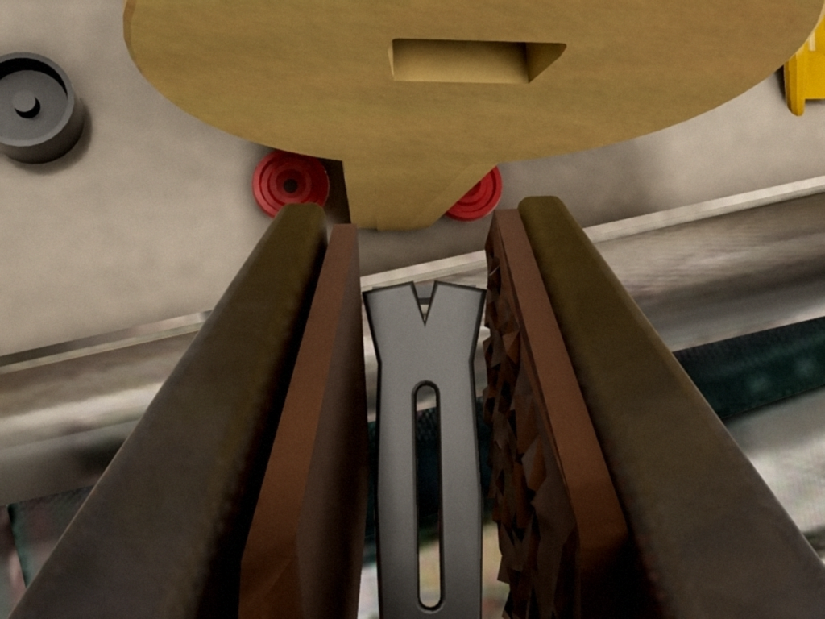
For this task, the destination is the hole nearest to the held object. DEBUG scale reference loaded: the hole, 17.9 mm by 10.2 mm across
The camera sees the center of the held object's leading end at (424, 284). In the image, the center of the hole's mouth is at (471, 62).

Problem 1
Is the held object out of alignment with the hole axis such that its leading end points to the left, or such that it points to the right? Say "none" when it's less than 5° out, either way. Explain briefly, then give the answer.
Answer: Leading end at (424, 284)
30 mm back along its center line: (430, 607)
If it were straight, that would be at (436, 605)
The difference has a component of 5.9 px to the left
At about 10.97 px/mm, that's 5.9 / 10.97 = 0.5 mm
Its rear end leans asin(0.5 / 30) = 1° that way, so its leading end points to the right
Answer: none
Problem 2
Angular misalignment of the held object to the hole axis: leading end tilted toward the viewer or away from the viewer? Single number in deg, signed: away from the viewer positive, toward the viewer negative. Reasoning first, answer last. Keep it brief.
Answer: Leading end at (424, 284)
30 mm back along its center line: (430, 607)
If it were straight, that would be at (436, 605)
The difference has a component of 2.7 px toward the viewer
At about 1.56 px/mm, that's 2.7 / 1.56 = 1.7 mm
Its rear end leans asin(1.7 / 30) = 3° that way, so its leading end points away from the viewer
Answer: +3
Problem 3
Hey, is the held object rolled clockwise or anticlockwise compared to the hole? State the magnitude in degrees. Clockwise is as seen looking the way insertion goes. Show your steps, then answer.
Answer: Across its leading end, its midline runs from (362, 286) to (485, 283)
Matched to the hole, that would run from (362, 283) to (484, 286)
So it's rolled about 9° anticlockwise
Answer: 9° anticlockwise
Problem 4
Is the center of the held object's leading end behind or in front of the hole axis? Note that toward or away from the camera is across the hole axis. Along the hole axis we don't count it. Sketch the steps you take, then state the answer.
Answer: Leading end at (424, 284), hole at (471, 62)
Gap along the axis ≈ 23.8 mm
Pushed straight in, it lands at (415, 54)
Its miss has a component of 10.9 px toward the viewer
Scale that way ≈ 4.12 px/mm
Offset = 10.9 / 4.12 = 2.6 mm
Answer: in front
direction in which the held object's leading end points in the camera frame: [-0.02, -0.97, 0.22]
